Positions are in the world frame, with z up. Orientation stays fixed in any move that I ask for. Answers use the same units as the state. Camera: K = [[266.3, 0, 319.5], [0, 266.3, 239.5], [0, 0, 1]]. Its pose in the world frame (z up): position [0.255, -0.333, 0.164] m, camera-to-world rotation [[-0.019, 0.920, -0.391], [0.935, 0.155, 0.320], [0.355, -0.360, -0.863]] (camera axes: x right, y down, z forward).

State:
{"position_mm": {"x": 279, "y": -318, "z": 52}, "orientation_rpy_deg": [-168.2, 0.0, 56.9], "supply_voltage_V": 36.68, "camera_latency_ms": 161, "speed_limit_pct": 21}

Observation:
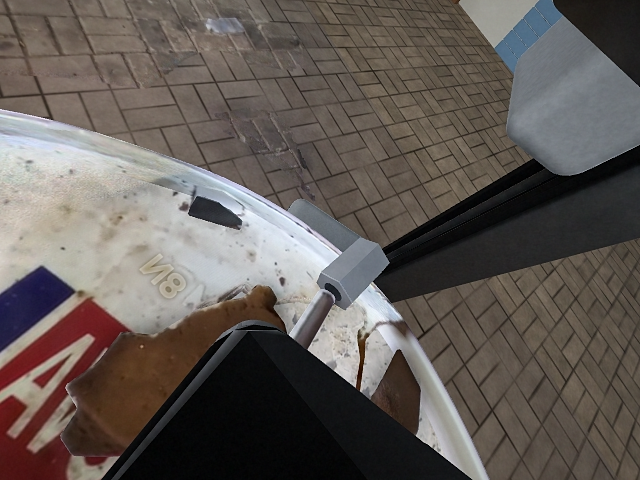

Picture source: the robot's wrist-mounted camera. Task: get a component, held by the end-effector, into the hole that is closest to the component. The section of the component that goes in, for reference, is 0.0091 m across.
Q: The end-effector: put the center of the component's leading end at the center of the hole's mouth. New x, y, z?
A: {"x": 278, "y": -317, "z": 55}
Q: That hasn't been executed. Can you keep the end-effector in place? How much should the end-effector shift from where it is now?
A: {"x": 0, "y": 0, "z": 0}
